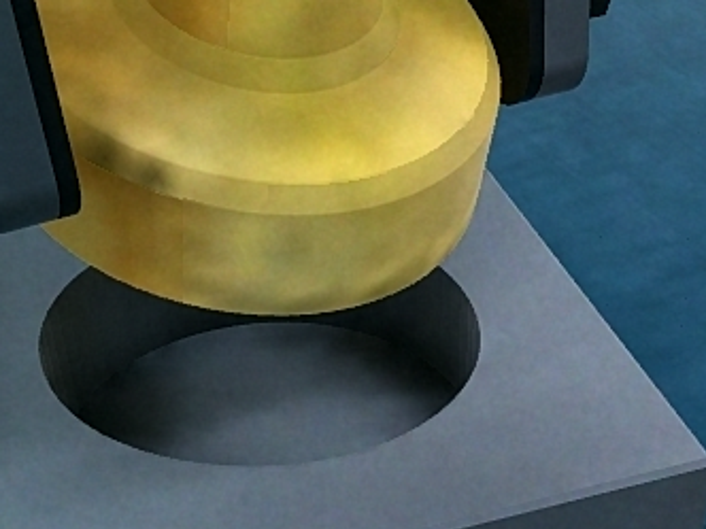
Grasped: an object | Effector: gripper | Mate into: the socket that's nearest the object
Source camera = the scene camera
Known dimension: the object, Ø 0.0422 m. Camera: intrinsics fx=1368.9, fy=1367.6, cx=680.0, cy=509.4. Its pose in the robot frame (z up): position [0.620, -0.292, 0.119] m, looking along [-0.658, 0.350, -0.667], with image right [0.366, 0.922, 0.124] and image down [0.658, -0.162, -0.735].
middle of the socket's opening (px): x=268, y=327
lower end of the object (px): x=250, y=148
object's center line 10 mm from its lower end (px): x=257, y=62
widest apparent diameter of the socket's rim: 441 px
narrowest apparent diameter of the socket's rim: 249 px
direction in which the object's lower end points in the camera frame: [-0.30, 0.53, 0.79]
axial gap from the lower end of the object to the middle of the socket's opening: 20.3 mm
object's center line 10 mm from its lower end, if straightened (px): x=241, y=43
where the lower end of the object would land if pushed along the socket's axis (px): x=267, y=329
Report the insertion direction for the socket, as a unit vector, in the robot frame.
[0.00, 0.00, -1.00]
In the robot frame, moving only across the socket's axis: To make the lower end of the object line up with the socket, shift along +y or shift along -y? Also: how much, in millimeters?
0.1 mm +y
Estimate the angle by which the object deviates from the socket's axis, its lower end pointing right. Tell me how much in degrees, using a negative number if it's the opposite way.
-7
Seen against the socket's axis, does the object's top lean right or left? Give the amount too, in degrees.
7 degrees right
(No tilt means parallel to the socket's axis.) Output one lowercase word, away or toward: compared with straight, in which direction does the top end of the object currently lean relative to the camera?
toward
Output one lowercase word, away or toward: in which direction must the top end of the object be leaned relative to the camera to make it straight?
away
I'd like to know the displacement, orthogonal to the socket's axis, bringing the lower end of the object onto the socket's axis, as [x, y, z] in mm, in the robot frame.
[-0.2, 0.1, 0.0]
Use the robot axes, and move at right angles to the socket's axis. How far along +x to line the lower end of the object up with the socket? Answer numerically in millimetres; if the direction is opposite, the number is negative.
-0.2
